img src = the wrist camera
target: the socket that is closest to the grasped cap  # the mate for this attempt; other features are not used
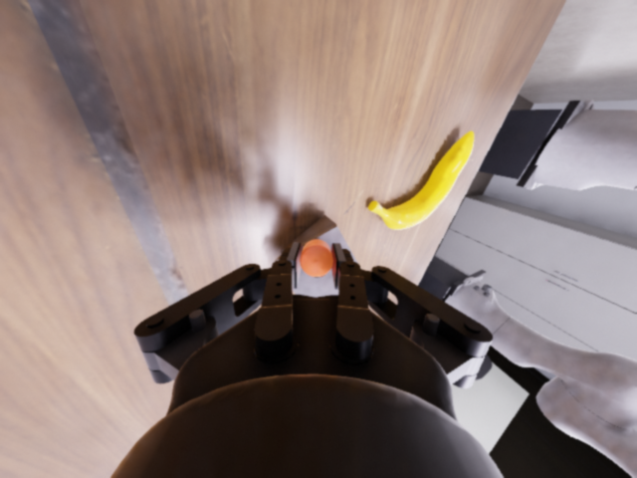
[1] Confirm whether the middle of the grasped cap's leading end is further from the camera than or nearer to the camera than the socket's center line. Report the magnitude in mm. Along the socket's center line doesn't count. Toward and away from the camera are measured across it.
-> 11.6 mm nearer
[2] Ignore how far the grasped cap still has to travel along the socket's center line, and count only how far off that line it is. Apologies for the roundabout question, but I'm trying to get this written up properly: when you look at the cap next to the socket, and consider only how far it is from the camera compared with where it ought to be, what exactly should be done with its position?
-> Move it farther from the camera
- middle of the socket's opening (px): (316, 263)
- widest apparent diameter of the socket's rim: 29 px
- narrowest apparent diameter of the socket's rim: 28 px
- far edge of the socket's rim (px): (313, 277)
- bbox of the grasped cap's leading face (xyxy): [301, 239, 331, 268]
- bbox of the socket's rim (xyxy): [302, 249, 331, 277]
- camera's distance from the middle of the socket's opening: 18.2 cm
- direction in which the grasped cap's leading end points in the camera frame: [0.00, -0.16, 0.99]
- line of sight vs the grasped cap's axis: 13.9°
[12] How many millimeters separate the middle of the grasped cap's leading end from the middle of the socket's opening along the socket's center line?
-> Hard to tell at this size: probably 0 to 15 mm. A closer look would help.
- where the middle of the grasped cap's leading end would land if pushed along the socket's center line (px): (317, 251)
